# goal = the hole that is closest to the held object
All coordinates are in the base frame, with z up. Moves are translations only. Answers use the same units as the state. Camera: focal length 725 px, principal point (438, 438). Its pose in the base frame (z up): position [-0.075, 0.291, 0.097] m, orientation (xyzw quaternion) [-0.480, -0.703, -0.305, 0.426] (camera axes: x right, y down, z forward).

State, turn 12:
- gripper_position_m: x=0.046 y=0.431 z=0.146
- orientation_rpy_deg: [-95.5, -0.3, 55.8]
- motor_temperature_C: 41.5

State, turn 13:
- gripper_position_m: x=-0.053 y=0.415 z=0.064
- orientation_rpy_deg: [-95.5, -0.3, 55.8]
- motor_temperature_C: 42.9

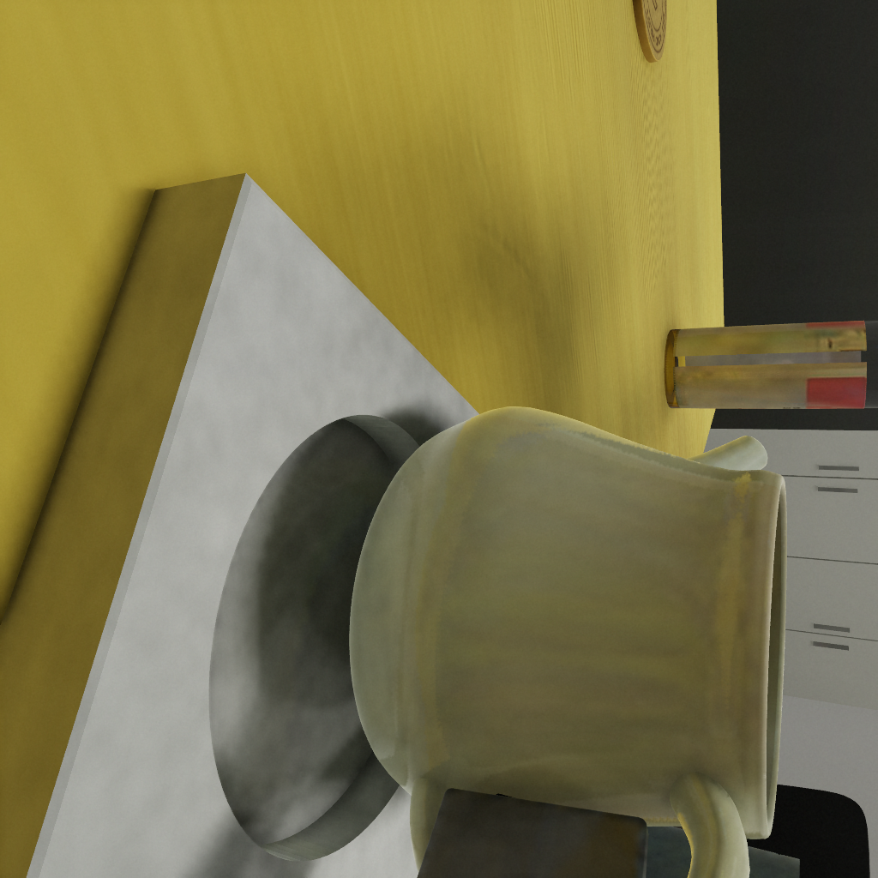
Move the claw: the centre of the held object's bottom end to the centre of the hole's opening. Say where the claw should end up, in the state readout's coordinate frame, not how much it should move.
x=-0.044 y=0.394 z=0.061

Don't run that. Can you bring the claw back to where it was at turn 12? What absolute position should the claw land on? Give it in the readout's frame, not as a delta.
x=0.046 y=0.431 z=0.146

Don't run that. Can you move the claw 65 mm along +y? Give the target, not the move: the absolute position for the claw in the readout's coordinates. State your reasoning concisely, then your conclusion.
Now at x=-0.053 y=0.415 z=0.064
Move by x=0.000 y=0.065 z=0.000
x: -0.053 + 0.000 = -0.053
y: 0.415 + 0.065 = 0.480
z: 0.064 + 0.000 = 0.064
So: x=-0.053 y=0.480 z=0.064
